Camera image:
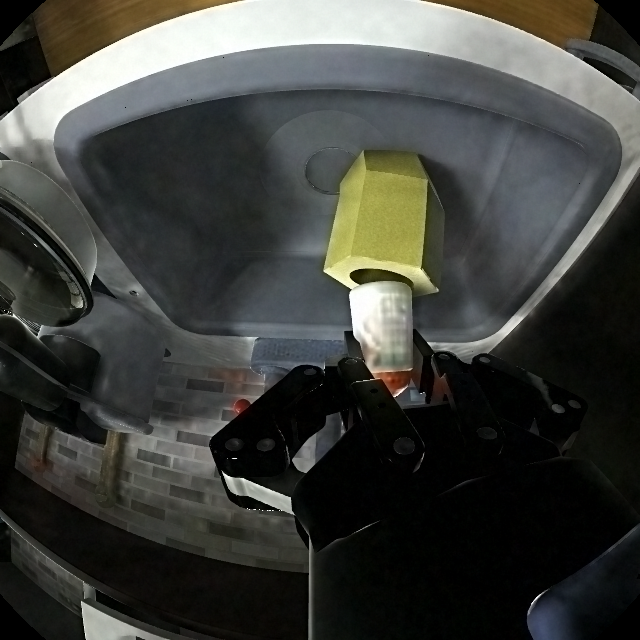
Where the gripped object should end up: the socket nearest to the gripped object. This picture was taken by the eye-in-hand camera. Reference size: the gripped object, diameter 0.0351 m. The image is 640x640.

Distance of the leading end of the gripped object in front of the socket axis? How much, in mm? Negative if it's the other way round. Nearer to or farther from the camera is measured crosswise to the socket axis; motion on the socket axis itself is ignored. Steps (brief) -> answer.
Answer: Leading end at x=380, y=288, socket at x=381, y=281
Gap along the axis ≈ 3.8 mm
Pushed straight in, it lands at x=381, y=282
Its miss has a component of 1.4 px away from the viewer
Scale that way ≈ 0.57 px/mm
Offset = 1.4 / 0.57 = 2.5 mm
=> -2.5
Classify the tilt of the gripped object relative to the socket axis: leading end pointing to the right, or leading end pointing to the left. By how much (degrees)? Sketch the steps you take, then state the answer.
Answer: Leading end at x=380, y=288
50 mm back along its center line: x=385, y=378
If it were straight, that would be at x=363, y=377
The difference has a component of 21.6 px to the right
At about 1.84 px/mm, that's 21.6 / 1.84 = 11.7 mm
Its tail end leans asin(11.7 / 50) = 14° that way, so its leading end points to the left
=> 14 degrees left
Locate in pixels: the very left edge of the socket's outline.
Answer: x=349, y=276
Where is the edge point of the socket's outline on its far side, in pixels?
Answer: x=380, y=290
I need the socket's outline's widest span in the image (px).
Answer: 65
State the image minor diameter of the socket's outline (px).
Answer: 21
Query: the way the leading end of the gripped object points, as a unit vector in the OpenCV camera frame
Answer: [-0.03, -0.98, 0.17]
